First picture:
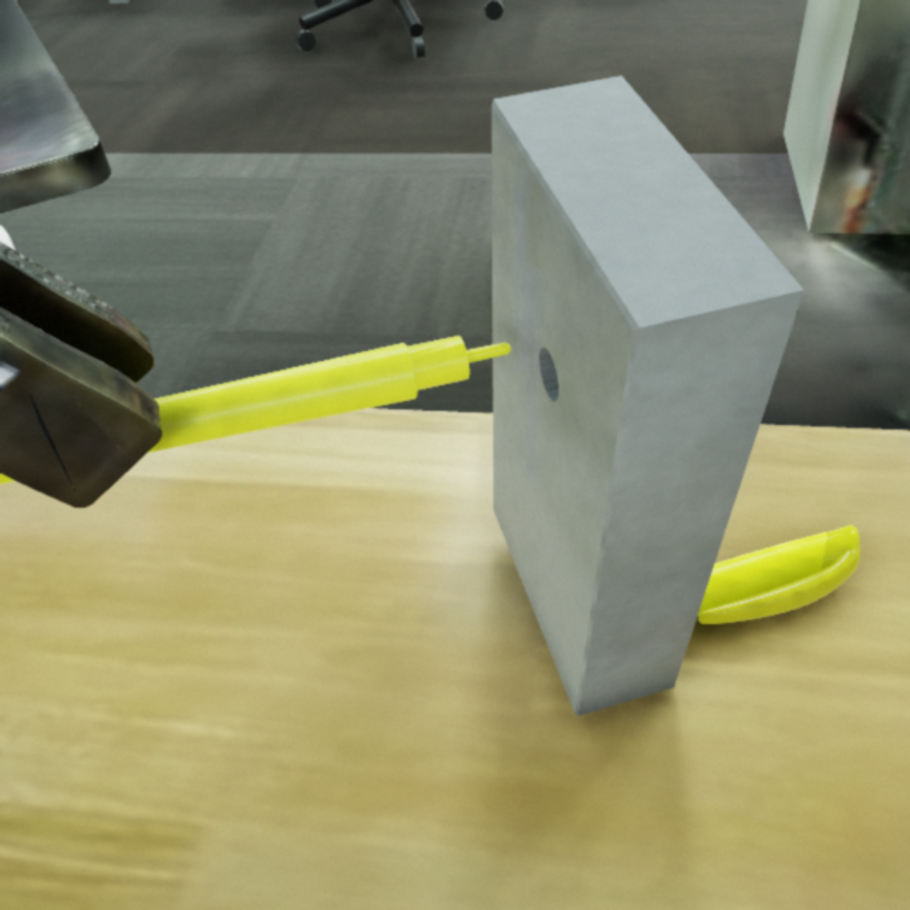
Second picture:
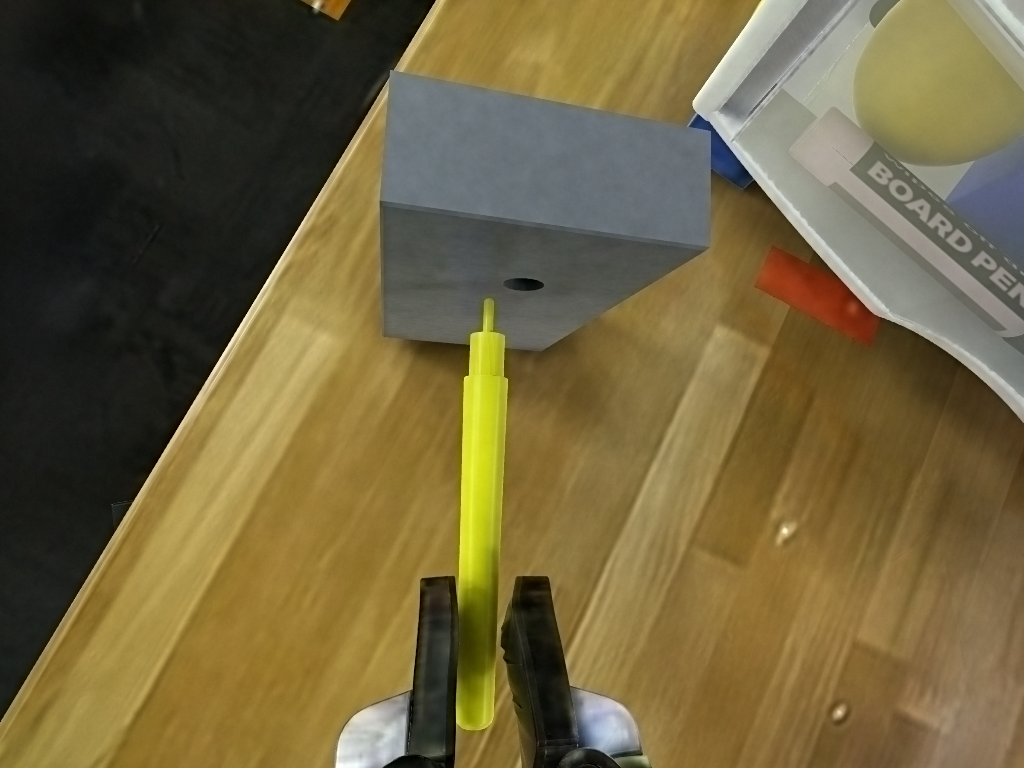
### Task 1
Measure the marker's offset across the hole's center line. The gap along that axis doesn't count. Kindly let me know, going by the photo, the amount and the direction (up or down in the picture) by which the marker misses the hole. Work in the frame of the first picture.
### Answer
Up, 6.7 mm

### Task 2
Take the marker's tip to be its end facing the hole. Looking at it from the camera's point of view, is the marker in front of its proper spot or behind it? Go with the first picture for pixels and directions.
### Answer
behind

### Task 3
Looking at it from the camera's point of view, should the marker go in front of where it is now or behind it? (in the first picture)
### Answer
front

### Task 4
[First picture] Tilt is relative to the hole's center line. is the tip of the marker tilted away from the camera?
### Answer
yes

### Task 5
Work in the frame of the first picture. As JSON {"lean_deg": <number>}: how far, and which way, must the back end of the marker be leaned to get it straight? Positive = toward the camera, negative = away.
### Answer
{"lean_deg": -2}

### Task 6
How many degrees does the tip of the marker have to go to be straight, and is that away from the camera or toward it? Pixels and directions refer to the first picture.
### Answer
2°, toward the camera
